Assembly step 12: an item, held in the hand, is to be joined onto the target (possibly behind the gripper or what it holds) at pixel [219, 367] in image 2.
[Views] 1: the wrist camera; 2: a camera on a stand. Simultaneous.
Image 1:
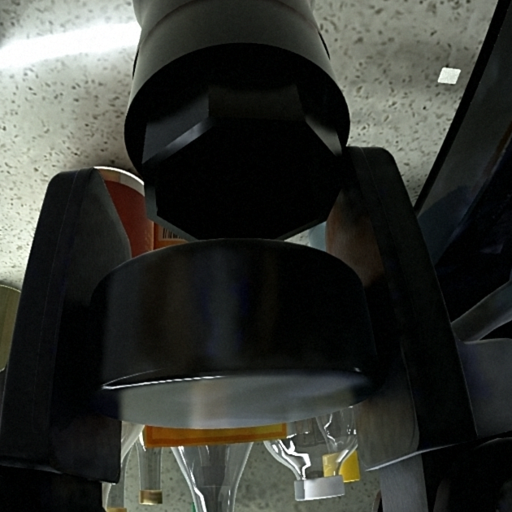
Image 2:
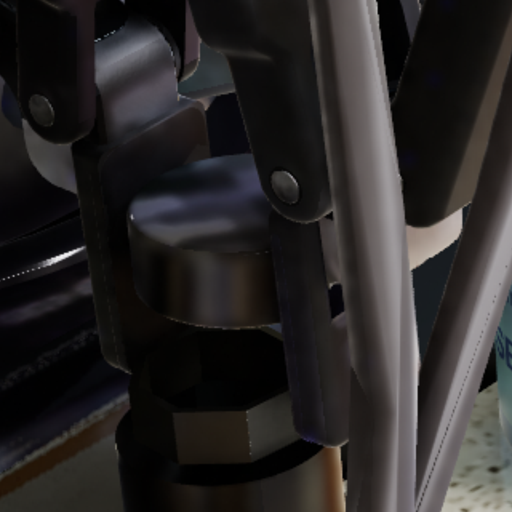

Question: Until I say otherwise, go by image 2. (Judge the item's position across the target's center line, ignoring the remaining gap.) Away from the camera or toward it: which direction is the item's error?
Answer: Away from the camera.
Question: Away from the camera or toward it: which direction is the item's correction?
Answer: Toward the camera.
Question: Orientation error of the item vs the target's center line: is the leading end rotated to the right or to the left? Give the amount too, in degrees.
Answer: 1 degree left
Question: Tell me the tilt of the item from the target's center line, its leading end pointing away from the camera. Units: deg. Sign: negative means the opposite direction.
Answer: -1
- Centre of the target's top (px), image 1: (243, 194)
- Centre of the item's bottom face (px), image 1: (227, 308)
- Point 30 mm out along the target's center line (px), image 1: (264, 439)
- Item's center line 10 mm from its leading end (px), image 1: (232, 389)
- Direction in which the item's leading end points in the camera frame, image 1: [-0.06, -0.86, 0.51]
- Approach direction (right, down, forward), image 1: [-0.06, -0.85, 0.52]
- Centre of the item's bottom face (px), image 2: (247, 277)
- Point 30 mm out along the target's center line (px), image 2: (199, 181)
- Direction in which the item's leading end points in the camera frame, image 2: [0.05, 0.88, 0.47]
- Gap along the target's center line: 13.5 mm
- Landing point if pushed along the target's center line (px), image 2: (256, 360)
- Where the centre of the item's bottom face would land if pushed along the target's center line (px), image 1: (222, 217)
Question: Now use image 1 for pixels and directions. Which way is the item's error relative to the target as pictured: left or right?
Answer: Left
